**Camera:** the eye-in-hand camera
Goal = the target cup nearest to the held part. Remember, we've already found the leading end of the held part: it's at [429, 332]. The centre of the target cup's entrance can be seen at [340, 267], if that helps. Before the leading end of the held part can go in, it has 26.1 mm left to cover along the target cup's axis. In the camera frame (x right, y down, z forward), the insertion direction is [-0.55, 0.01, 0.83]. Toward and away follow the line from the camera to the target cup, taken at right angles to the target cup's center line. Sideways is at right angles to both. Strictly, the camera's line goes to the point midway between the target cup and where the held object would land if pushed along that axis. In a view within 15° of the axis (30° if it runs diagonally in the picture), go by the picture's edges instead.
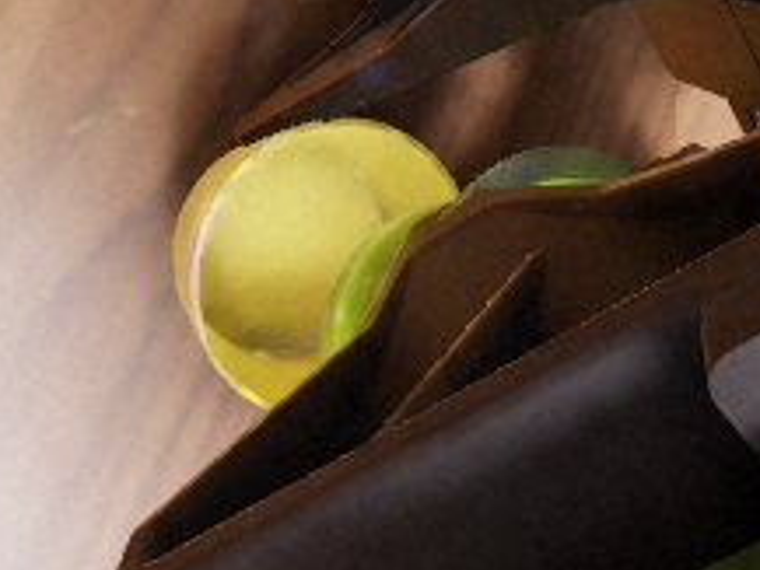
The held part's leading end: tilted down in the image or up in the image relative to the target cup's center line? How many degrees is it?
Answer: down, 8 deg

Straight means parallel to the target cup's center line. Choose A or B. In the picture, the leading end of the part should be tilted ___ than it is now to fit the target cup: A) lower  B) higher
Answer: B

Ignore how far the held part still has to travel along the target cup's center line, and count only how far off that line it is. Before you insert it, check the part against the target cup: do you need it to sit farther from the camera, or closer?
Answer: Closer

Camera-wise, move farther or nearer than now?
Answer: Nearer

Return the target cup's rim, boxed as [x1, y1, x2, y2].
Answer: [199, 126, 465, 410]

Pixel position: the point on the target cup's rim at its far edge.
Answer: [453, 314]

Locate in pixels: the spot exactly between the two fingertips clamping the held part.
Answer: [560, 334]

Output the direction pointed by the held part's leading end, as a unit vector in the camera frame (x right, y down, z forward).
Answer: [-0.65, 0.11, 0.75]

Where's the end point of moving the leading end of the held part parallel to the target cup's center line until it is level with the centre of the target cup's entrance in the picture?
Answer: [361, 303]
